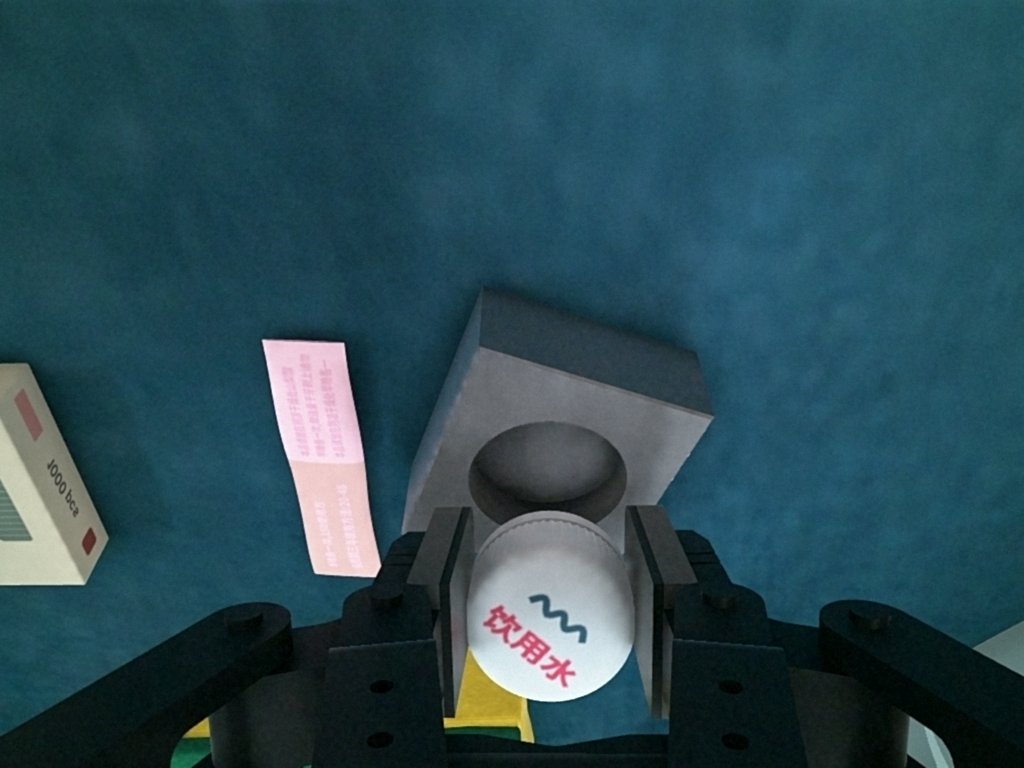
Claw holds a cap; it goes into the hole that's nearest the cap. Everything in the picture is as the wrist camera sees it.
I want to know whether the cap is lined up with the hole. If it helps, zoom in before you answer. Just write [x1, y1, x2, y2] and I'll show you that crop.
[320, 330, 740, 750]
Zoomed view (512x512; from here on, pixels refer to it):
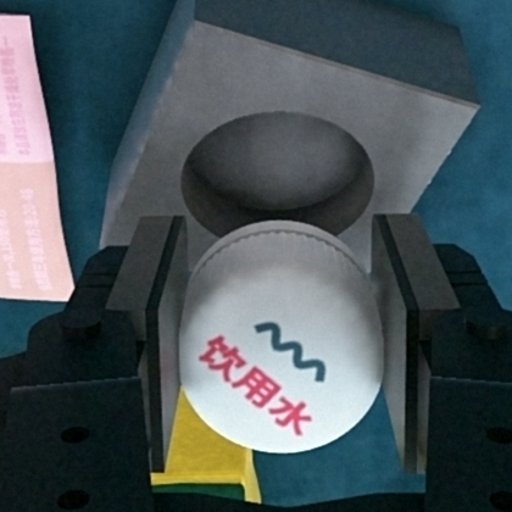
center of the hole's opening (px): (277, 185)
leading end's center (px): (279, 311)
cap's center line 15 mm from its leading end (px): (280, 357)
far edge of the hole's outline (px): (279, 251)
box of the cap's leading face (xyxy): [184, 221, 375, 398]
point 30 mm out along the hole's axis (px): (282, 332)
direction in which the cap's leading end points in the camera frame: [0.04, -0.21, 0.98]
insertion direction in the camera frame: [0.01, -0.61, 0.79]
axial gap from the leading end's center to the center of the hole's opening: 18 mm
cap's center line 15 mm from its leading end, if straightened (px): (282, 393)
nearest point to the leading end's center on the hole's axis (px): (280, 268)
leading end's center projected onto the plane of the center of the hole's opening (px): (276, 228)

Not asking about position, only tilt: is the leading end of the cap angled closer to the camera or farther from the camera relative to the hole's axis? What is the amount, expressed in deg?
farther, 26°

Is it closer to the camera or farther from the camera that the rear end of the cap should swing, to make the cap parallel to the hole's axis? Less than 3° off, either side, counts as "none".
farther

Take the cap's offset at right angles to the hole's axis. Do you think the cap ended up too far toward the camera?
No

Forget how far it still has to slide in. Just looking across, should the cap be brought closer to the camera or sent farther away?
closer
